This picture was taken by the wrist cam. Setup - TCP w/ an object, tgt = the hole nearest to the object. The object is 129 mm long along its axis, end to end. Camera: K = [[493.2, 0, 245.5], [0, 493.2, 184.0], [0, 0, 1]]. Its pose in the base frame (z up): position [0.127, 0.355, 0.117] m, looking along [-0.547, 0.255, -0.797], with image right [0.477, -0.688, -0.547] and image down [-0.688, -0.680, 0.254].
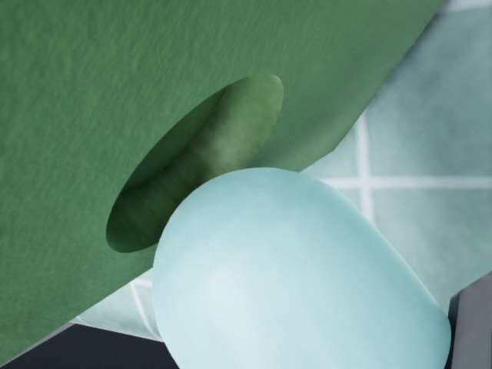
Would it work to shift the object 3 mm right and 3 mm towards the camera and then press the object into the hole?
No. Swing the object's back end 6° right and 4° towards the camera, pivoting on its leading end. Then make that move, and slide it straight in.
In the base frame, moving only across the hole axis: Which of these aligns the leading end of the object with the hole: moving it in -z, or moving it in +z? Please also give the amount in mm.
+z, 1 mm
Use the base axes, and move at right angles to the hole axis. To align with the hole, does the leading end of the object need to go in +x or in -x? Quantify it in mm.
+x, 4 mm
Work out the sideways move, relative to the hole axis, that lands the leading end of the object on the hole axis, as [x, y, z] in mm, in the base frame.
[4.0, 0.0, 0.7]
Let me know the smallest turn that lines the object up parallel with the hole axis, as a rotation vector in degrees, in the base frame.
[1, 0, 7]
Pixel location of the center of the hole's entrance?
(201, 169)
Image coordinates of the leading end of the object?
(196, 192)
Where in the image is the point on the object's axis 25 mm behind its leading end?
(309, 337)
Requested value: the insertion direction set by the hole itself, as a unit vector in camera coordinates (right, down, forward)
[-0.69, -0.68, 0.26]
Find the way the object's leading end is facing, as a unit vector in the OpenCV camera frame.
[-0.62, -0.76, 0.20]
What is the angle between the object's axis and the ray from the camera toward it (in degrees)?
76°
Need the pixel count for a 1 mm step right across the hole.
7.3
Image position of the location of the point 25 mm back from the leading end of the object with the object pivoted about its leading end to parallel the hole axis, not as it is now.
(324, 324)
